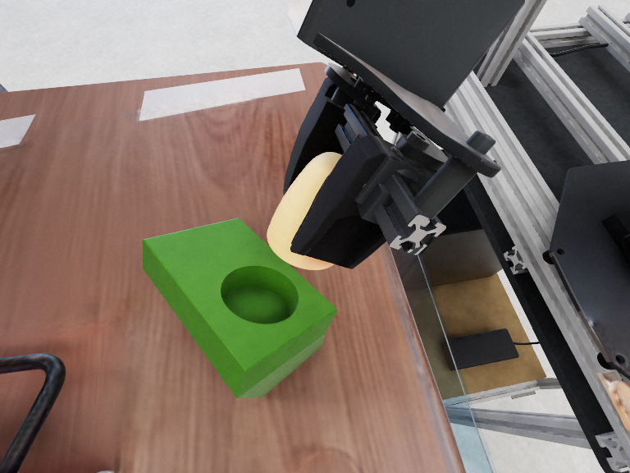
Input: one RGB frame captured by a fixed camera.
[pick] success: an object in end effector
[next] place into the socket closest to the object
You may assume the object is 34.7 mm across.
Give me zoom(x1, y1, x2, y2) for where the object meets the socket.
zoom(90, 110, 410, 430)
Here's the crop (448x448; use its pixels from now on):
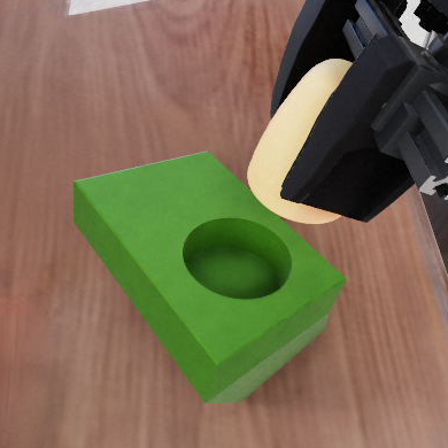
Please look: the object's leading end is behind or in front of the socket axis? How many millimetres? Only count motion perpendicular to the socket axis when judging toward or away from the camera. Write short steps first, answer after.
Leading end at x=299, y=184, socket at x=239, y=254
Gap along the axis ≈ 26.5 mm
Pushed straight in, it lands at x=278, y=242
Its miss has a component of 23.2 px away from the viewer
Scale that way ≈ 2.03 px/mm
Offset = 23.2 / 2.03 = 11.4 mm
Final answer: Behind, 11.4 mm
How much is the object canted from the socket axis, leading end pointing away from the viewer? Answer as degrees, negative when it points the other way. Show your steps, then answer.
Leading end at x=299, y=184
30 mm back along its center line: x=329, y=108
If it were straight, that would be at x=329, y=103
The difference has a component of 4.8 px toward the viewer
At about 1.38 px/mm, that's 4.8 / 1.38 = 3.5 mm
Its back end leans asin(3.5 / 30) = 7° that way, so its leading end points away from the viewer
Final answer: +7
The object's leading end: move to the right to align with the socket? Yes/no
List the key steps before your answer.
Leading end at x=299, y=184, socket at x=239, y=254
Gap along the axis ≈ 26.5 mm
Pushed straight in, it lands at x=278, y=242
Its miss has a component of 33.6 px to the right
Scale that way ≈ 2.9 px/mm
Offset = 33.6 / 2.9 = 11.6 mm
Final answer: No
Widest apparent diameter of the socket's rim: 110 px
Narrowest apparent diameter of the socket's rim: 79 px
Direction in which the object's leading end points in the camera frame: [-0.30, 0.72, 0.62]
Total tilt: 7°
